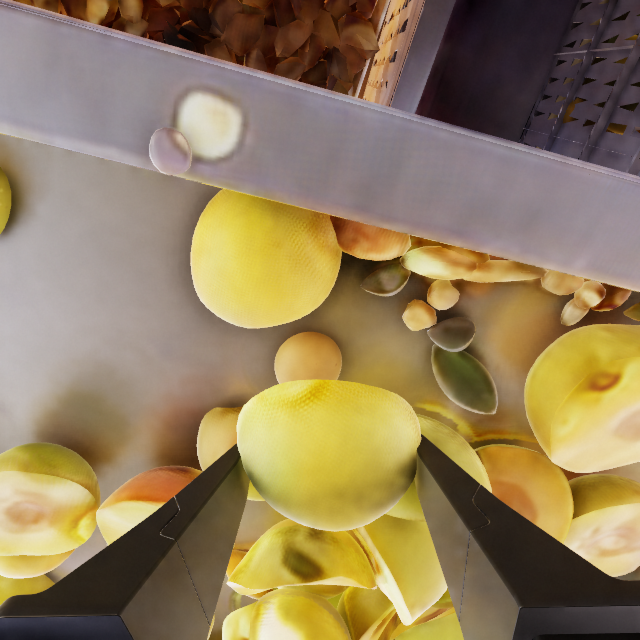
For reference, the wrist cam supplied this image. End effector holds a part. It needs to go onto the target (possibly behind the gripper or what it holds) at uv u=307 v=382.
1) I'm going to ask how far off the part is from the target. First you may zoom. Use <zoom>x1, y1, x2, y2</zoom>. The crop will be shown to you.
<zoom>170, 280, 460, 570</zoom>
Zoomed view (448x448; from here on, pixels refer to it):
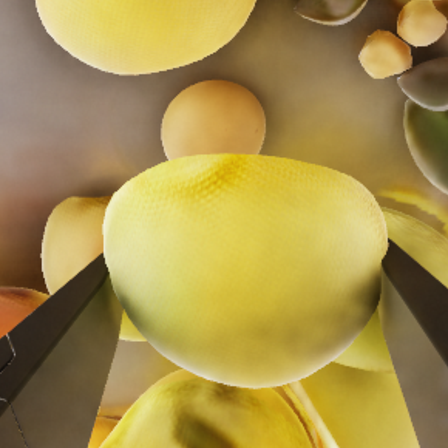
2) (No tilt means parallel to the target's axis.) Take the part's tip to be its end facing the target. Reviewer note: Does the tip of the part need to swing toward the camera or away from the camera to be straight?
The tip needs to swing 7° away from the camera.
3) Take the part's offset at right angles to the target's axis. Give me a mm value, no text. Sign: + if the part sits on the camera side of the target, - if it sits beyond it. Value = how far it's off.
3.0
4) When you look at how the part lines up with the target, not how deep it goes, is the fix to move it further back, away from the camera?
Yes
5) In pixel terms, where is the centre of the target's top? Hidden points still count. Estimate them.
(212, 159)
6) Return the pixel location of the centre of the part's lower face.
(242, 237)
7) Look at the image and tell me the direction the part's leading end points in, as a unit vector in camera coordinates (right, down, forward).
[0.01, -0.61, 0.79]
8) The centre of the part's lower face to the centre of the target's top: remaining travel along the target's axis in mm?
32.0 mm
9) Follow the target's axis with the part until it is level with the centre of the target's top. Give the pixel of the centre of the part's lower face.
(240, 150)
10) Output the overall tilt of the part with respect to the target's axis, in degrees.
7°
